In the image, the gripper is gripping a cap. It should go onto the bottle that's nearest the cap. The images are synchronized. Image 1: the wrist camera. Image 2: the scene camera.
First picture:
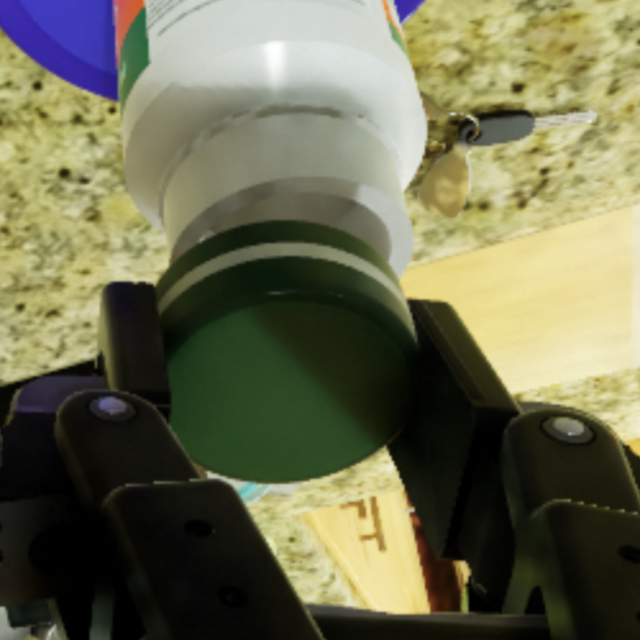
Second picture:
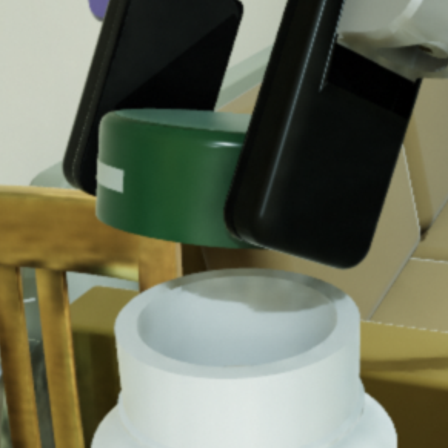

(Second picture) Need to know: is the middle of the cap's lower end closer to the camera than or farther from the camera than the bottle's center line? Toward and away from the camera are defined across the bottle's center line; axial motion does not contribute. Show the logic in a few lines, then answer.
The second picture: leading end at x=222, y=221, bottle at x=236, y=317
The first picture: leading end at x=272, y=326, bottle at x=289, y=261
Let g be the gap along the axis, d the offset away from the second picture's camera, and s the offset to the right in the second picture
s ≈ -1.4 mm
In the second picture it looks 14.7 mm out along the axis: 0.89 g + 0.45 d = 14.7
In the first picture it looks 9.0 mm out along the axis: 0.78 g - 0.51 d - 0.37 s = 9.0
Solving: g = 14.1 mm, d = 4.9 mm
Final answer: Farther
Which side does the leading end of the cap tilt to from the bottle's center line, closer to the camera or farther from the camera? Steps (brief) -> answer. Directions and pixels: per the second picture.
Leading end at x=222, y=221
10 mm back along its center line: x=227, y=155
If it were straight, that would be at x=218, y=158
The difference has a component of 3.6 px farther from the camera
At about 2.01 px/mm, that's 3.6 / 2.01 = 1.8 mm
Its rear end leans asin(1.8 / 10) = 10° that way, so its leading end points closer to the camera
Final answer: Closer
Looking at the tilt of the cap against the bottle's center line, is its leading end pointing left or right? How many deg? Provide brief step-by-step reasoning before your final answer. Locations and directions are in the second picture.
Leading end at x=222, y=221
10 mm back along its center line: x=227, y=155
If it were straight, that would be at x=218, y=158
The difference has a component of 9.1 px right
At about 6.73 px/mm, that's 9.1 / 6.73 = 1.4 mm
Its rear end leans asin(1.4 / 10) = 8° that way, so its leading end points left
Final answer: Left, 8 deg
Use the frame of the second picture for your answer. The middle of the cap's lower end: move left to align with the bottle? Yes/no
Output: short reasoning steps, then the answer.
Leading end at x=222, y=221, bottle at x=236, y=317
Gap along the axis ≈ 14.1 mm
Pushed straight on, it lands at x=226, y=304
Its miss has a component of 9.0 px left
Scale that way ≈ 6.38 px/mm
Offset = 9.0 / 6.38 = 1.4 mm
Final answer: No
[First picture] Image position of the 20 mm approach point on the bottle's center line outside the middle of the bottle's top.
x=307, y=366
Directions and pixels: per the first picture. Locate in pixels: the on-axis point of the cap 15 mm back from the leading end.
x=282, y=396
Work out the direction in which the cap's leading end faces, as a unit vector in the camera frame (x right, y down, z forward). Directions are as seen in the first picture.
[0.05, -0.66, 0.75]
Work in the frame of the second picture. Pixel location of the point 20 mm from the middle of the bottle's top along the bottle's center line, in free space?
x=230, y=194
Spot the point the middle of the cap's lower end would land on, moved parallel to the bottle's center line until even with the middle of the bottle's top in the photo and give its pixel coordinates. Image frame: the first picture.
x=261, y=253
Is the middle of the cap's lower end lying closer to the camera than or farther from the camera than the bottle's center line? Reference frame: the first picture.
Closer
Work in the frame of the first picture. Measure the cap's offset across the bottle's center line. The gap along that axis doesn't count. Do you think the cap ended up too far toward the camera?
Yes
